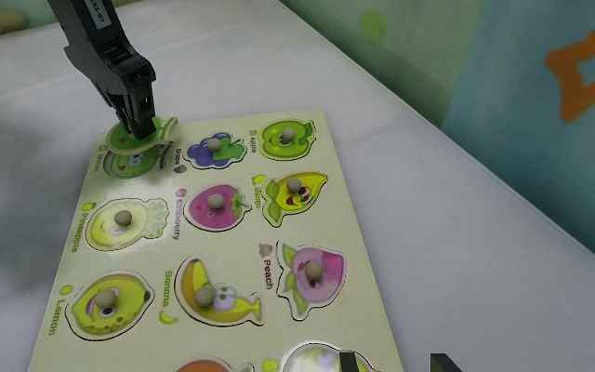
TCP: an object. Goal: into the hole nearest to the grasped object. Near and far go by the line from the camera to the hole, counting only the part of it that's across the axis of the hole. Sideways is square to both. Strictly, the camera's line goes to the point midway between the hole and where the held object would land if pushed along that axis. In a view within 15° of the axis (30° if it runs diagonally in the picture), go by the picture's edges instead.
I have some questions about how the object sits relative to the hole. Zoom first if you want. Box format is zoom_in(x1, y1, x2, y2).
zoom_in(70, 50, 220, 200)
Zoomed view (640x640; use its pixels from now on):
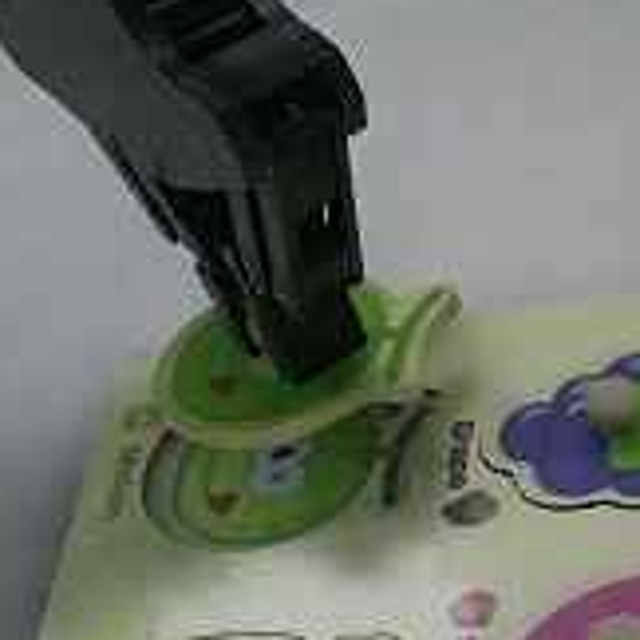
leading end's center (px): [316, 356]
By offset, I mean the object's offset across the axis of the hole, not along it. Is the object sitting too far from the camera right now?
Yes
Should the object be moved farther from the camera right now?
No
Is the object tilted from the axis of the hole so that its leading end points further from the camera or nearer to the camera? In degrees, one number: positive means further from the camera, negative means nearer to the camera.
-5
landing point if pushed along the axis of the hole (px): [346, 425]
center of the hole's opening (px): [296, 450]
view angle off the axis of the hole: 50°
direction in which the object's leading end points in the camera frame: [0.08, 0.70, 0.71]
